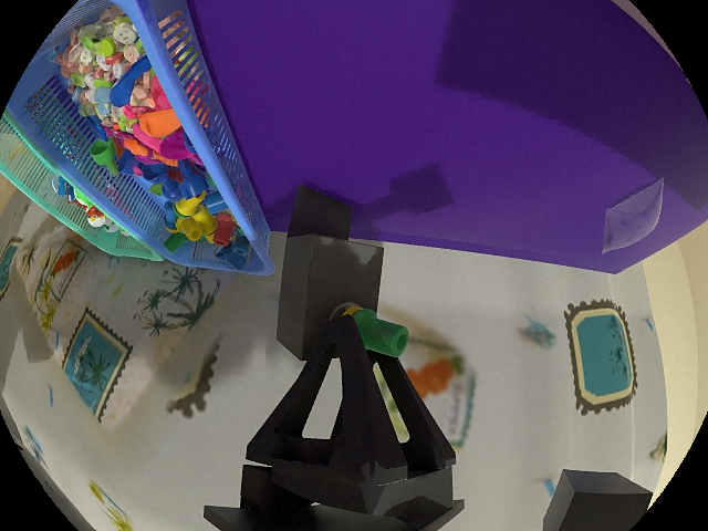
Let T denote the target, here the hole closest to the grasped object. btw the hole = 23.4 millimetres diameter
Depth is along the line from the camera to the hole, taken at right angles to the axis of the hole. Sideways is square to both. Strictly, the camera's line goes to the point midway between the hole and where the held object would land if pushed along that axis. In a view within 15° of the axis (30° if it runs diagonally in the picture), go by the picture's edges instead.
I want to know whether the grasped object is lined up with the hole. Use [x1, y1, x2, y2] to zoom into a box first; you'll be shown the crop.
[290, 250, 450, 410]
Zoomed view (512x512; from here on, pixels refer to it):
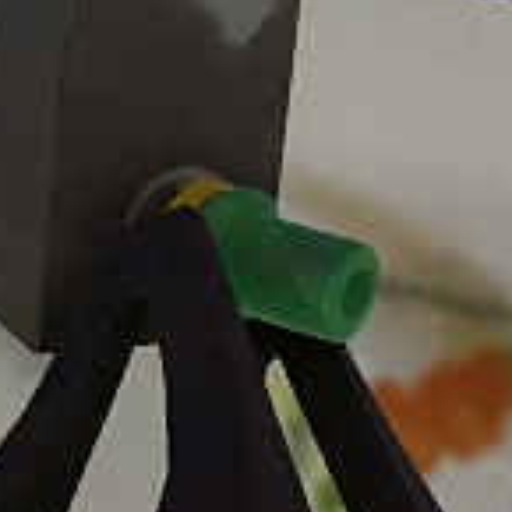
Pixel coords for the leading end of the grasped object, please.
(195, 244)
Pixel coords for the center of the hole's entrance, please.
(184, 238)
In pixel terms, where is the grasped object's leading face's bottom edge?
(172, 307)
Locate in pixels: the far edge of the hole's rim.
(230, 257)
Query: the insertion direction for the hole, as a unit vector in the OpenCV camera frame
[-0.57, -0.04, 0.82]
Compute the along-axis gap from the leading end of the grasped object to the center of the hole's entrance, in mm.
11.8 mm
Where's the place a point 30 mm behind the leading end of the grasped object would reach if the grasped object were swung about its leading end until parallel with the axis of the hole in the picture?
(315, 292)
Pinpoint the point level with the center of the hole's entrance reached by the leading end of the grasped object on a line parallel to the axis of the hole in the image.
(158, 229)
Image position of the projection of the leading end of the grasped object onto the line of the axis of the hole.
(221, 254)
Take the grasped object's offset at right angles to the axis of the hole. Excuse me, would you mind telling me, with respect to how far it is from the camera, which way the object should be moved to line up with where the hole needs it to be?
Farther from the camera
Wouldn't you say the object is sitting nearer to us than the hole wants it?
Yes
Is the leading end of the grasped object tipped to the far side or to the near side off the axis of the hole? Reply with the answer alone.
near side
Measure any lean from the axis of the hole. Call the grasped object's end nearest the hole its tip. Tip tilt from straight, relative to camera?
15° toward the camera.
